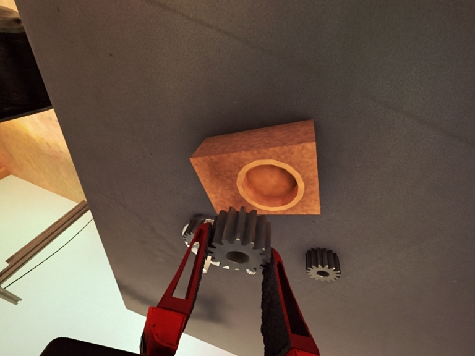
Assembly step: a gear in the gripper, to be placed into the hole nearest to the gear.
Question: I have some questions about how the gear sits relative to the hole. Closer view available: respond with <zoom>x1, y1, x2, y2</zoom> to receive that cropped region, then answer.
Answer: <zoom>180, 140, 330, 290</zoom>
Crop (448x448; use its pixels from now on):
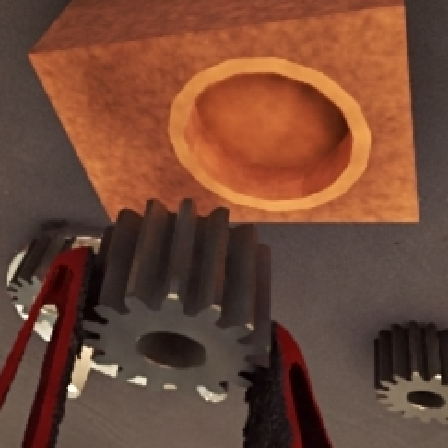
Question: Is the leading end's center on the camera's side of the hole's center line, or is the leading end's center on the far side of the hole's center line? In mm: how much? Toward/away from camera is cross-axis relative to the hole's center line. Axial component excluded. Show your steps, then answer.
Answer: Leading end at [186, 253], hole at [265, 141]
Gap along the axis ≈ 37.2 mm
Pushed straight in, it lands at [215, 153]
Its miss has a component of 23.6 px away from the camera
Scale that way ≈ 2.52 px/mm
Offset = 23.6 / 2.52 = 9.4 mm
=> Far side, 9.4 mm
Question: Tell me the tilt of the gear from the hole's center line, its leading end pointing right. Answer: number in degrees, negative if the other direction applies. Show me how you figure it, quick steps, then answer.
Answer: Leading end at [186, 253]
20 mm back along its center line: [174, 328]
If it were straight, that would be at [164, 326]
The difference has a component of 10.3 px right
At about 4.51 px/mm, that's 10.3 / 4.51 = 2.3 mm
Its tail end leans asin(2.3 / 20) = 7° that way, so its leading end points left
=> -7
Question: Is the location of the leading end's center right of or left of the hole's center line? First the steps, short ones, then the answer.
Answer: Leading end at [186, 253], hole at [265, 141]
Gap along the axis ≈ 37.2 mm
Pushed straight in, it lands at [215, 153]
Its miss has a component of 44.9 px left
Scale that way ≈ 3.47 px/mm
Offset = 44.9 / 3.47 = 12.9 mm
=> Left
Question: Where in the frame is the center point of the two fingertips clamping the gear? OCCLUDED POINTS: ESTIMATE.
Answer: [180, 287]
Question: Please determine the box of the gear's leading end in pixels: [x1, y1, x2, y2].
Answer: [103, 196, 271, 301]
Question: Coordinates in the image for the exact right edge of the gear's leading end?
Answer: [270, 269]
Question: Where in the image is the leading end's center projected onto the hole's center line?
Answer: [243, 245]
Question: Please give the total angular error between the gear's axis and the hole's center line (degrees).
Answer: 7°
